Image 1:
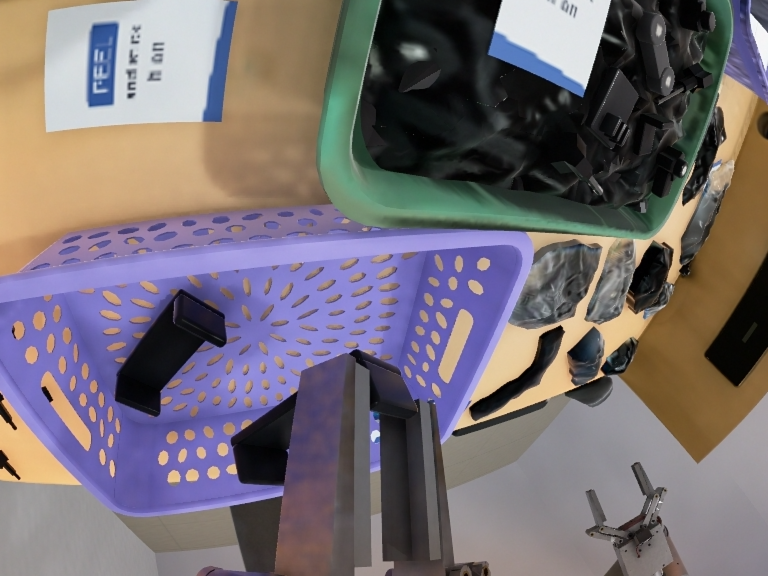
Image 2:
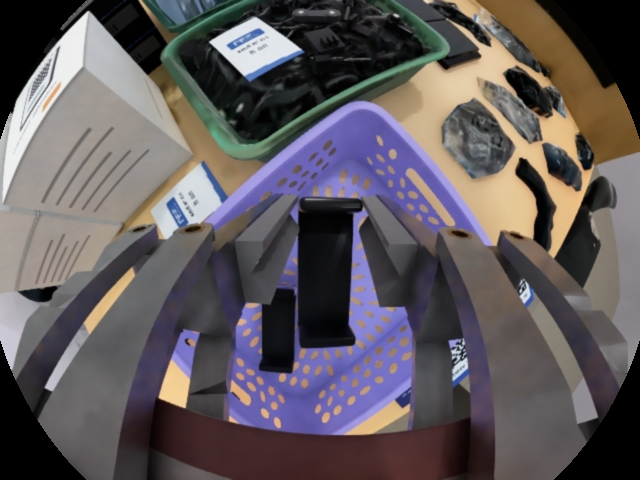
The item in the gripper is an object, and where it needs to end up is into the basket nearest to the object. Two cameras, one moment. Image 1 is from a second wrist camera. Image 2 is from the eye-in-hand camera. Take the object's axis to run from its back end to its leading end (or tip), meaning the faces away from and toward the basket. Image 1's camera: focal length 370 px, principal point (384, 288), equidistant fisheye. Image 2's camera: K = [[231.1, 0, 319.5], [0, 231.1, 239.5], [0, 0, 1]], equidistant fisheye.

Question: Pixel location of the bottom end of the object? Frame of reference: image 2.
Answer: (324, 269)

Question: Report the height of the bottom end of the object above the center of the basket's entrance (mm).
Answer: 7.7 mm

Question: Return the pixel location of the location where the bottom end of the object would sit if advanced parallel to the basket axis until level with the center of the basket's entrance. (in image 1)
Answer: (304, 392)

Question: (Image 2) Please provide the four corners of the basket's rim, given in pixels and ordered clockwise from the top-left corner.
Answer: (139, 308), (365, 100), (503, 275), (294, 455)

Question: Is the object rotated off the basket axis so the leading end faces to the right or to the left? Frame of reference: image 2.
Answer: left

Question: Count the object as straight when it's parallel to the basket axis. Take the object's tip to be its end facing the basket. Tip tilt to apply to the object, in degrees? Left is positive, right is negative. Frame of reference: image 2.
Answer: -5°

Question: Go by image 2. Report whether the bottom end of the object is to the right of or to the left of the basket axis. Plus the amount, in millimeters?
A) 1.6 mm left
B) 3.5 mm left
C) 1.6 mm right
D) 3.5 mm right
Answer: B

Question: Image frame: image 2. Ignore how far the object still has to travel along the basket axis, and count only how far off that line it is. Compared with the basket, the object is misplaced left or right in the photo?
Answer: Left

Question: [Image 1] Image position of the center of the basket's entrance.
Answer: (277, 422)

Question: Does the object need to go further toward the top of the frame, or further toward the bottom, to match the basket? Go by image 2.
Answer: Further toward the bottom

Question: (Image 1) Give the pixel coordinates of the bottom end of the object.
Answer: (309, 406)

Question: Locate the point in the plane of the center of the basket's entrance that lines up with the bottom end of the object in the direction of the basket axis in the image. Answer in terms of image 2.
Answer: (323, 267)

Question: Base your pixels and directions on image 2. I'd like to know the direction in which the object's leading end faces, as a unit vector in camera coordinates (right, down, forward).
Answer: [-0.12, -0.09, 0.99]

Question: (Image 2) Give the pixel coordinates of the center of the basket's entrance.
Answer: (329, 306)

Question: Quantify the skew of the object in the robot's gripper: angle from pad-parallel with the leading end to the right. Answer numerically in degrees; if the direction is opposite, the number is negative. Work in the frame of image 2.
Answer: -10

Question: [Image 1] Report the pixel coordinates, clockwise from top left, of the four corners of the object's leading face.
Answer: (227, 438), (355, 345), (399, 366), (277, 446)

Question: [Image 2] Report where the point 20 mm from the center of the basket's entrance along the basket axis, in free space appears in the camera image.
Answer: (332, 315)

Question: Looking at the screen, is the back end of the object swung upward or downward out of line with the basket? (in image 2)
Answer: downward

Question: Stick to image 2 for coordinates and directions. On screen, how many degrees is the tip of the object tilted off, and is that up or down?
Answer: 7°, up

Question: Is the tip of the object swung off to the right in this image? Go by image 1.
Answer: Yes.

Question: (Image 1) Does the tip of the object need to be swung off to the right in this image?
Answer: No.
